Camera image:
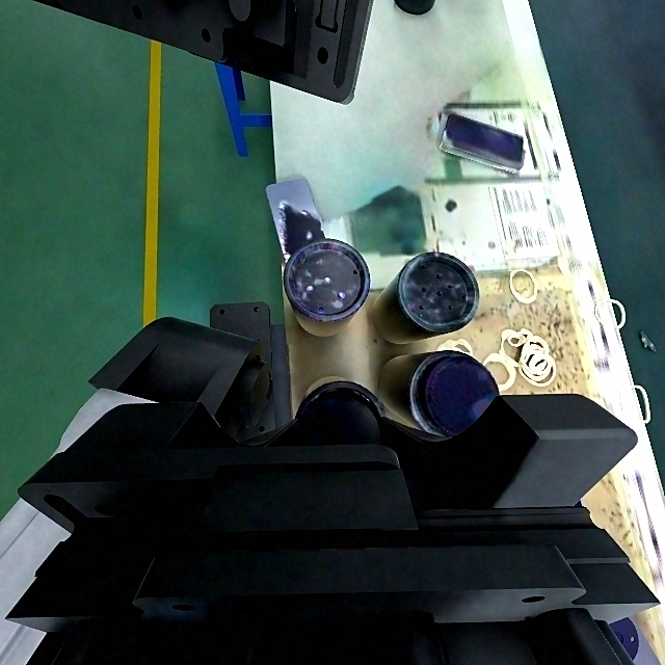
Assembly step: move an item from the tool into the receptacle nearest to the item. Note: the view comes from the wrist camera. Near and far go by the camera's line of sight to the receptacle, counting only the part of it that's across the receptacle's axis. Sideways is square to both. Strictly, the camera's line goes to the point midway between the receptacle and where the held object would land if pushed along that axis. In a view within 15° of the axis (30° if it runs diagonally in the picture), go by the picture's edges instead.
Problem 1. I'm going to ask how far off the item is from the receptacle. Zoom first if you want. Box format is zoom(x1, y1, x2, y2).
zoom(270, 330, 440, 500)
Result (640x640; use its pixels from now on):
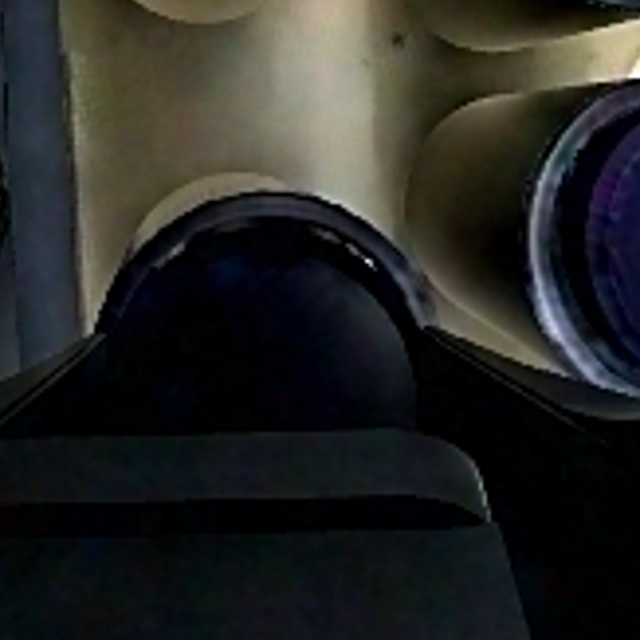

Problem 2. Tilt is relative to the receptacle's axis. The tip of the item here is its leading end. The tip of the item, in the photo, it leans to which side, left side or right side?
right

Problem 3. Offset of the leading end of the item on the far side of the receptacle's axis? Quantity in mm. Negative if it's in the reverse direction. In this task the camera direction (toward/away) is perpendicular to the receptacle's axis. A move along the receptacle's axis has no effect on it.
-3
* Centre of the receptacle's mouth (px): [270, 378]
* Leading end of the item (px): [264, 372]
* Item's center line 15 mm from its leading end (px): [267, 399]
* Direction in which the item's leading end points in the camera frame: [0.00, 0.12, 0.99]

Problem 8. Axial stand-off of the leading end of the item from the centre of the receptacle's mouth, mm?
Unclear at this size: about 0 to 13 mm. A closer look would settle it.
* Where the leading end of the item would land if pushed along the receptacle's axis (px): [262, 365]
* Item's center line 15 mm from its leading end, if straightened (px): [273, 396]
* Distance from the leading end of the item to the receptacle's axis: 3 mm
